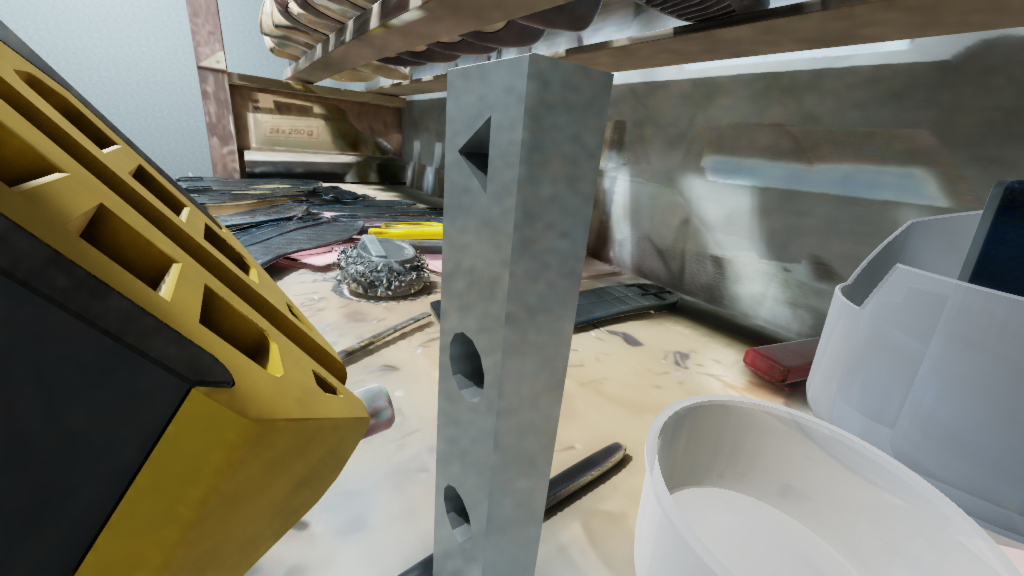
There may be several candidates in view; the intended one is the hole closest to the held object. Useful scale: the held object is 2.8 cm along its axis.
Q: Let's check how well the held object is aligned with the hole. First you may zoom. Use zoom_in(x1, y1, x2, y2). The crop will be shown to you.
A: zoom_in(330, 270, 520, 460)
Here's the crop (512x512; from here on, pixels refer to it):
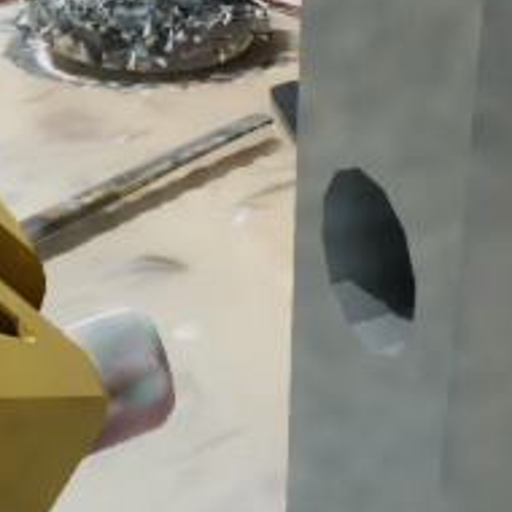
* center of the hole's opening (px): (365, 260)
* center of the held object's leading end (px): (157, 361)
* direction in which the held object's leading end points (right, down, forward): [0.83, -0.21, 0.52]
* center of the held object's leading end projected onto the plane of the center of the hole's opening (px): (359, 300)
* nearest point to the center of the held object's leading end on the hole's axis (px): (159, 317)

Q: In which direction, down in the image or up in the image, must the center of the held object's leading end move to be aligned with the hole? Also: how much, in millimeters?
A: up, 2.7 mm

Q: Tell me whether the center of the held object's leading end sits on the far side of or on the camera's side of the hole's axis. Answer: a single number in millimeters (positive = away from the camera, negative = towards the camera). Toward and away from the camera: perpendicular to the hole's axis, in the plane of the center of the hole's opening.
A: 2.6

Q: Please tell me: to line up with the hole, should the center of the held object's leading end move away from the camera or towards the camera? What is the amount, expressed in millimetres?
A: towards, 2.6 mm

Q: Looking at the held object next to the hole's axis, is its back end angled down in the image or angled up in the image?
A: down

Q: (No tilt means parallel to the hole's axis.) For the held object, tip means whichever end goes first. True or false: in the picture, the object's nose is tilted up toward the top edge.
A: True
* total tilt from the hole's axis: 5°
